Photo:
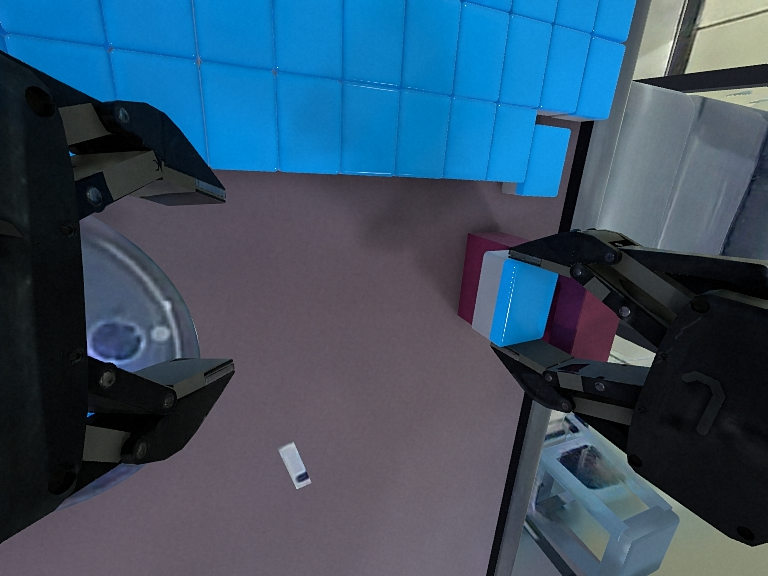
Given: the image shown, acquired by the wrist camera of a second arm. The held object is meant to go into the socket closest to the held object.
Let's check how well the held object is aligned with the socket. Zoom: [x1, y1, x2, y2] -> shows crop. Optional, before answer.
[450, 160, 660, 370]
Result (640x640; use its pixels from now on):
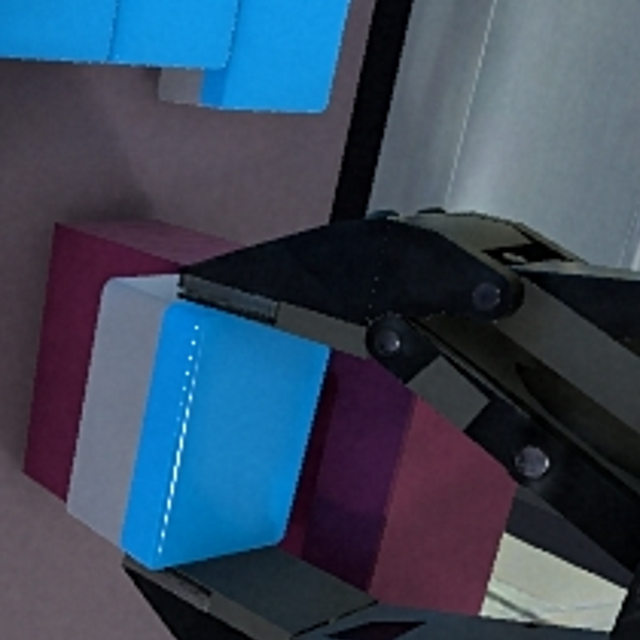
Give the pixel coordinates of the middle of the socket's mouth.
(262, 470)
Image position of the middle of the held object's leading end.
(261, 405)
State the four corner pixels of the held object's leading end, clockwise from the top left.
(237, 269), (344, 305), (285, 543), (190, 489)
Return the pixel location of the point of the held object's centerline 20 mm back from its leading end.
(188, 415)
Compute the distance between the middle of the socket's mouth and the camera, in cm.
26.1 cm
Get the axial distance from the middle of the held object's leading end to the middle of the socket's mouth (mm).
9.3
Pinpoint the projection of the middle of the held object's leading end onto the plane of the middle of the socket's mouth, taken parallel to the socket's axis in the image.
(295, 401)
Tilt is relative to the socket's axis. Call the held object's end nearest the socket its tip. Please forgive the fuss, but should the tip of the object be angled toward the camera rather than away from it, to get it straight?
Yes
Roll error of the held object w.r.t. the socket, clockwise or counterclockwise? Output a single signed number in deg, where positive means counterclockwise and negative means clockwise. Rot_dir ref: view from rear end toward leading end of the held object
-2
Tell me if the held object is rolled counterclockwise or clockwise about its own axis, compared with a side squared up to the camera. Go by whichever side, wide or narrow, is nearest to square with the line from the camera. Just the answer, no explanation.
clockwise
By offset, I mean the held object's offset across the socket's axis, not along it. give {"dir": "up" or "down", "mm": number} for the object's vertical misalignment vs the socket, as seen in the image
{"dir": "up", "mm": 13.7}
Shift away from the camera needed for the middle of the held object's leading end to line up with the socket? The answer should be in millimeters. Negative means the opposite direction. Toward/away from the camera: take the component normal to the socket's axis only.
12.1
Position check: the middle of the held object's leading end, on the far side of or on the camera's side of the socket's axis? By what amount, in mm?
12.1 mm to the camera's side
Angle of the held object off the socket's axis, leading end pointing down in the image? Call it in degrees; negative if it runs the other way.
-1
